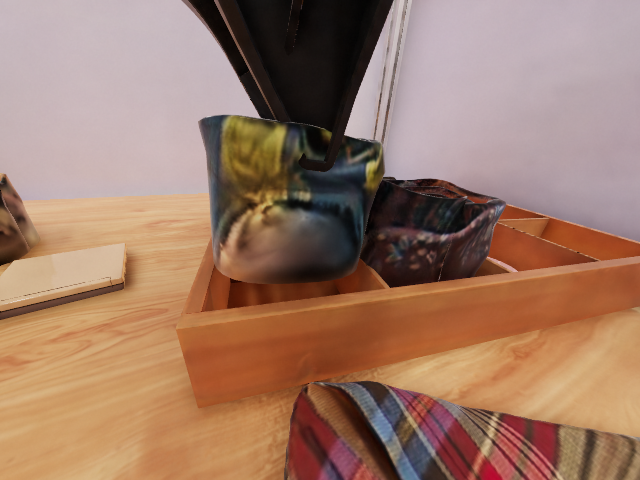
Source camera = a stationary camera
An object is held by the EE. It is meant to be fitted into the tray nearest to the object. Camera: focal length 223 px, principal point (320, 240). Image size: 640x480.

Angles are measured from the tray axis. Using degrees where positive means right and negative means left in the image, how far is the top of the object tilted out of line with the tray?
3.6°
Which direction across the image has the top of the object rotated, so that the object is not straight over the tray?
Right
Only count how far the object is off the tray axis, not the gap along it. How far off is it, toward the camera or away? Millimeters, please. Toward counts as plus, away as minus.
-5.6 mm
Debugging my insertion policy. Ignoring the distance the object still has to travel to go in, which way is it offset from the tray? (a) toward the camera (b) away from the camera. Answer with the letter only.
b
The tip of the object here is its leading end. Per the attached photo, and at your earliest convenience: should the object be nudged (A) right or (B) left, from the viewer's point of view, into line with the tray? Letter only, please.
A
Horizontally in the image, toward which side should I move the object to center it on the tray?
The right.
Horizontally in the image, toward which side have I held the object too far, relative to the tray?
The left.
